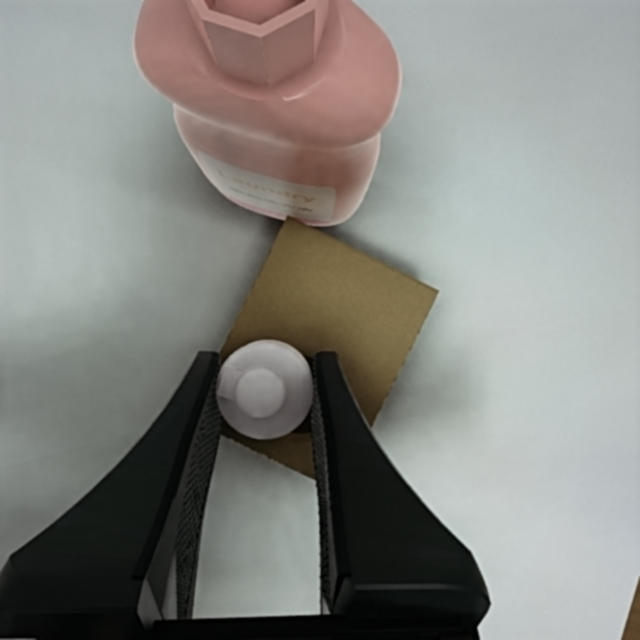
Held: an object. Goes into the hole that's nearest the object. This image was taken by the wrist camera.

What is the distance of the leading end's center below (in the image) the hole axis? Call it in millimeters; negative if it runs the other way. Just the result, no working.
-6.3

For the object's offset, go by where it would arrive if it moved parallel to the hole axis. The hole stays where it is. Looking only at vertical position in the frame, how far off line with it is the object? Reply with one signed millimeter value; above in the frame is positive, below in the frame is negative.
+6.3 mm
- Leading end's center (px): (268, 383)
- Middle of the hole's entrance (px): (299, 399)
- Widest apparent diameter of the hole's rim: 88 px
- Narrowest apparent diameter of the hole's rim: 86 px
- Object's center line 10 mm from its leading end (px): (265, 388)
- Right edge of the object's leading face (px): (312, 383)
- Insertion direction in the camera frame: [-0.03, -0.02, 1.00]
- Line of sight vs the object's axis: 8.6 deg

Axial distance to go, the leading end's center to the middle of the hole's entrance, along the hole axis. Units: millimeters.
Unclear when looking along the axis: about 0 to 15 mm. A side view would help.
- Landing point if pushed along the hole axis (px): (271, 379)
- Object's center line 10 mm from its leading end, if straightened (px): (265, 389)
